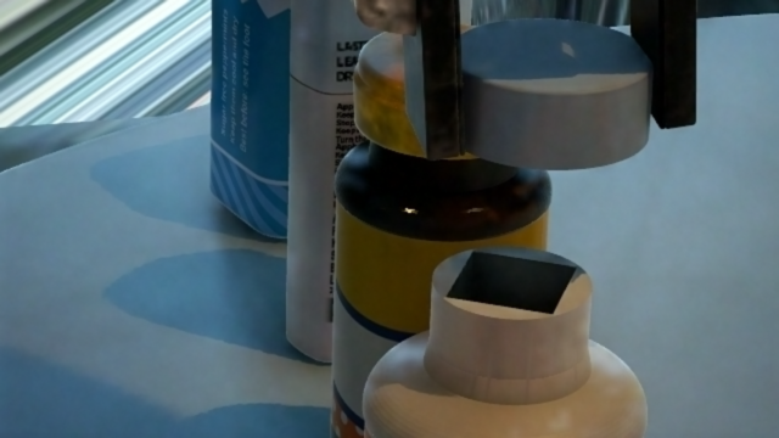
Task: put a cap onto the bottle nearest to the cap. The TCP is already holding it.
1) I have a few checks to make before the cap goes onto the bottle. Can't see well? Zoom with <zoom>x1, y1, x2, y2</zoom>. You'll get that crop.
<zoom>310, 30, 690, 410</zoom>
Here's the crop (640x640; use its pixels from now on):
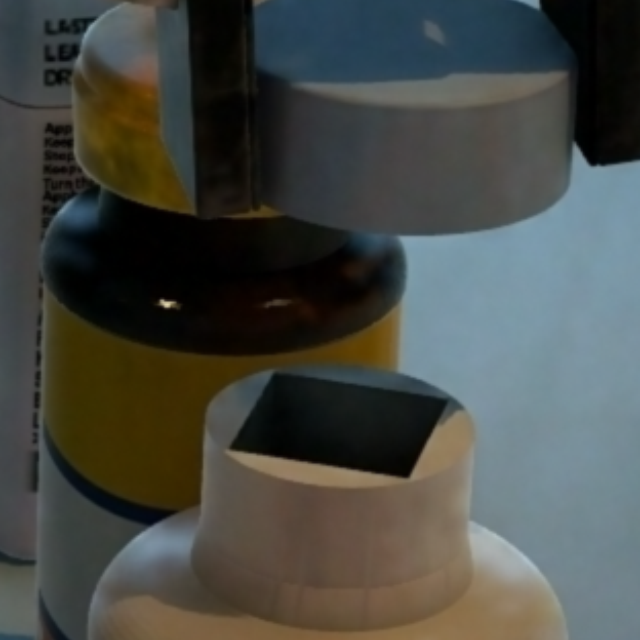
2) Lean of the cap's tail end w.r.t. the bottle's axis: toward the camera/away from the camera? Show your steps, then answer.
If it were straight, the cap would be seen about 66° from end-on
It's seen about 68° from end-on
Its tail end leans 68 - 66 = 2° away from the camera, so its bottom points toward the camera
Answer: Away
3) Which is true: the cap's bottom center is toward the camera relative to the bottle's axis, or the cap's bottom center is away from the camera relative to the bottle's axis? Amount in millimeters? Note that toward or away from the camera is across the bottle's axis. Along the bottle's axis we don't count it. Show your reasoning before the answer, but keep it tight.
Bottom at (397, 167), bottle at (340, 423)
Gap along the axis ≈ 28.7 mm
Pushed straight on, it lands at (383, 392)
Its miss has a component of 33.9 px away from the camera
Scale that way ≈ 3.91 px/mm
Offset = 33.9 / 3.91 = 8.7 mm
Answer: Away, 8.7 mm
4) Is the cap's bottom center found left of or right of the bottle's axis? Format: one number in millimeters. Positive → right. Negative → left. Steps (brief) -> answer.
Bottom at (397, 167), bottle at (340, 423)
Gap along the axis ≈ 28.7 mm
Pushed straight on, it lands at (383, 392)
Its miss has a component of 41.3 px right
Scale that way ≈ 8.68 px/mm
Offset = 41.3 / 8.68 = 4.8 mm
Answer: 4.8
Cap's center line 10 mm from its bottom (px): (401, 85)
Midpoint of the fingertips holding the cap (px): (406, 161)
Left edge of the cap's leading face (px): (224, 158)
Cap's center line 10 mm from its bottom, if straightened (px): (402, 86)
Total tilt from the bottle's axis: 2°
